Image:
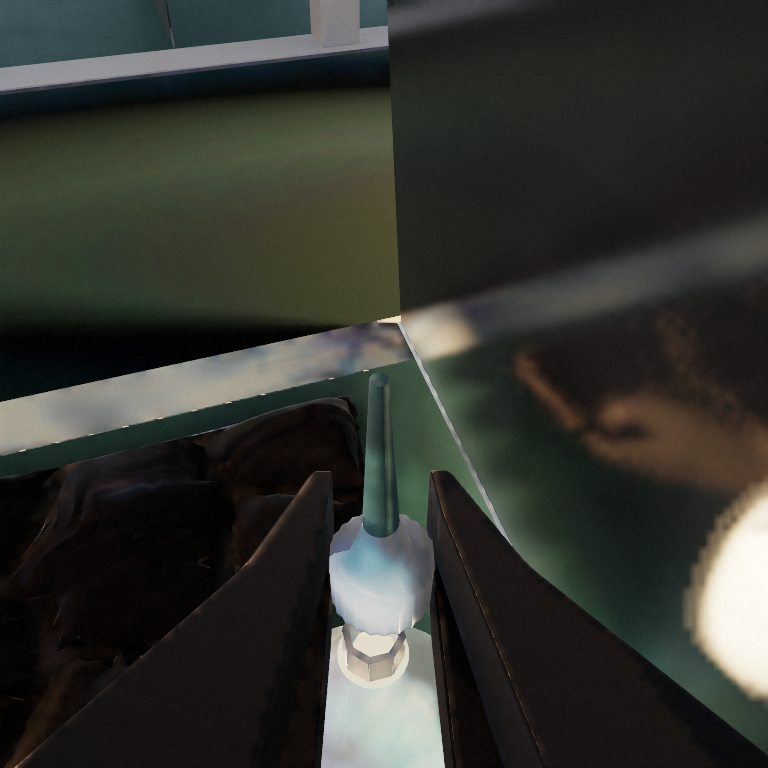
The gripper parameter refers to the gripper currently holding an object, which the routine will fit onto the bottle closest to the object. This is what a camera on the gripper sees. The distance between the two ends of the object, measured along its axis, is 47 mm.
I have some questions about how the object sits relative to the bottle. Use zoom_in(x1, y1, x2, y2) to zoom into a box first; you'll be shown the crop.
zoom_in(200, 358, 610, 768)
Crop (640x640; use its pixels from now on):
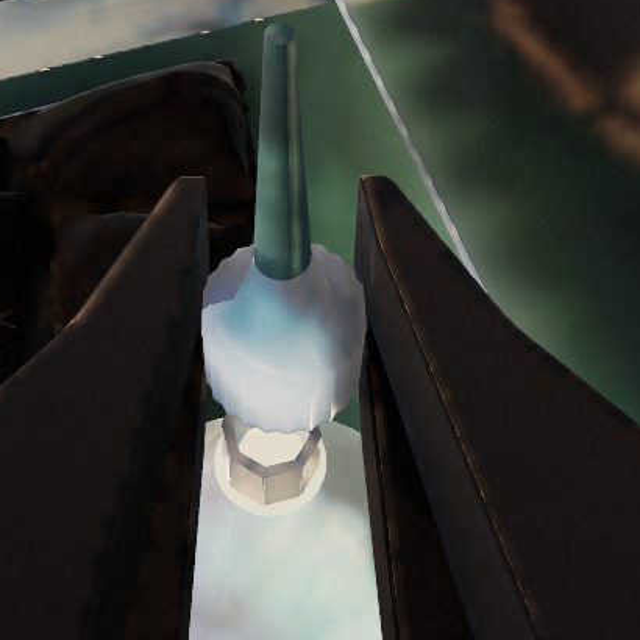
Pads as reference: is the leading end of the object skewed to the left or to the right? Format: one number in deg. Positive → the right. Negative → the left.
+1
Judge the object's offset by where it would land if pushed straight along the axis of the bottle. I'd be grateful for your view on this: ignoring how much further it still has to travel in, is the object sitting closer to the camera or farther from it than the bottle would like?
closer
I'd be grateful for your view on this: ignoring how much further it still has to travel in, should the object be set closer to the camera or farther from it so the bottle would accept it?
farther
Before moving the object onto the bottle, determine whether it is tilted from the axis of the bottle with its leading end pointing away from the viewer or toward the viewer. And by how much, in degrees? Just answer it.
Away, 1°
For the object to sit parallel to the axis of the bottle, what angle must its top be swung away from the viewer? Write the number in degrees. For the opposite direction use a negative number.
+1
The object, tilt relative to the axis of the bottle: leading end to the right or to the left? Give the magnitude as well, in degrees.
Right, 1°
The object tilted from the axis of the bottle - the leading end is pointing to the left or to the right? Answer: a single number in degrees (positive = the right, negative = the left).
+1
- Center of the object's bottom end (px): (283, 358)
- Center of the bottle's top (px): (271, 429)
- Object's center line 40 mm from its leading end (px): (279, 94)
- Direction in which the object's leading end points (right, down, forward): [0.01, 0.69, 0.72]
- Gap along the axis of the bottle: 30 mm
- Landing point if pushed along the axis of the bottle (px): (279, 489)
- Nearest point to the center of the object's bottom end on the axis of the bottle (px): (274, 294)
